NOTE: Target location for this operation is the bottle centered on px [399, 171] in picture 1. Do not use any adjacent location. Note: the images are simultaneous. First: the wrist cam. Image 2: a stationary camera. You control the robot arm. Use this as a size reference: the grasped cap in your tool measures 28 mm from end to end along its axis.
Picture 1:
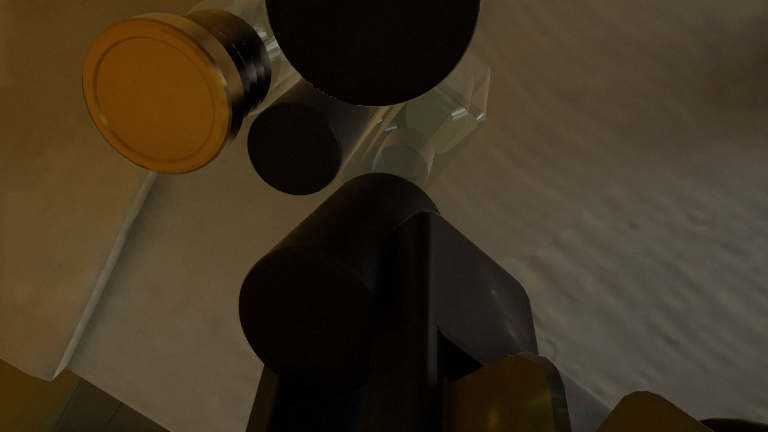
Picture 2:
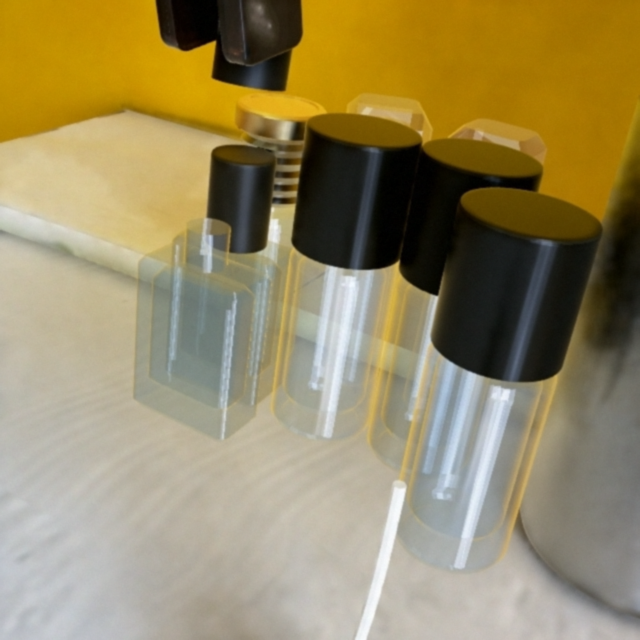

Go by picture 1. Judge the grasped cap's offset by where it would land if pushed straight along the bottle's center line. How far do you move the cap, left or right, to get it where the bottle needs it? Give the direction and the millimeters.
1.4 mm left

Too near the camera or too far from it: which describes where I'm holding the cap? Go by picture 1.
Too near the camera.

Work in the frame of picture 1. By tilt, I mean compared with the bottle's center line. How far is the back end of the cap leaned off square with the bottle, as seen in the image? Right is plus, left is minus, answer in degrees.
-8°

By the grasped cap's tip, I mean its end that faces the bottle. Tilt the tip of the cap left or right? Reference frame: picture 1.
Left

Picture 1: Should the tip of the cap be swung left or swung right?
It should be swung left.
